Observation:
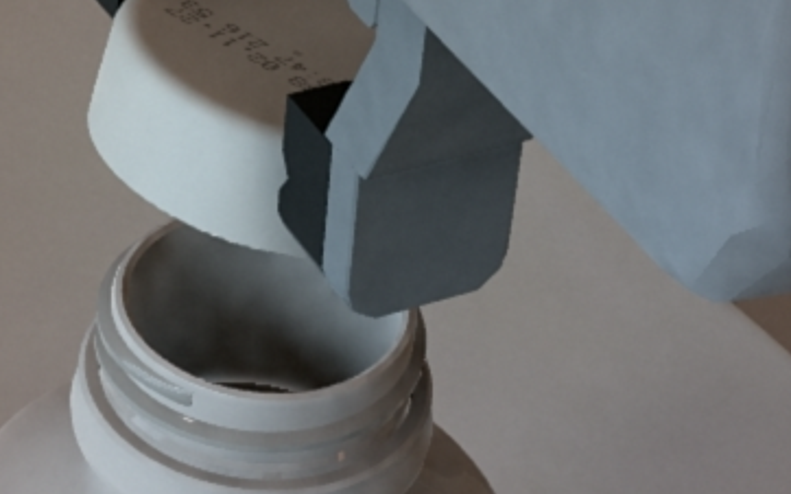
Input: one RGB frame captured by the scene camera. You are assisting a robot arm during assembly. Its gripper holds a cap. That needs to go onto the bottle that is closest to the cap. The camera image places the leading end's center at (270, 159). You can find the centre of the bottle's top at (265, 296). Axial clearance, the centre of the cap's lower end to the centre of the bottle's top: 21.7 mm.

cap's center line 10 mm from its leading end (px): (294, 76)
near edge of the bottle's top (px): (253, 400)
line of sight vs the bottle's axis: 50°
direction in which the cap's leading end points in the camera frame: [-0.26, 0.83, 0.49]
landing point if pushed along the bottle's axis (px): (251, 317)
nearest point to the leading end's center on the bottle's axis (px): (284, 139)
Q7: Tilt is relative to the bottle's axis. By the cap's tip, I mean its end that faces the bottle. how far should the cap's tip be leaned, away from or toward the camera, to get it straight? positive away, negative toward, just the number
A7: +9°
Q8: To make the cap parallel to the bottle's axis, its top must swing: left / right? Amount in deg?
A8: left, 8°
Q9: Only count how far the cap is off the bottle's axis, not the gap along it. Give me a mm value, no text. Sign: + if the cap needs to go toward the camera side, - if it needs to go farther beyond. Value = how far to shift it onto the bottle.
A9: -3.7
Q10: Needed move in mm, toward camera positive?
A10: -3.7 mm
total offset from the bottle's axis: 3.9 mm
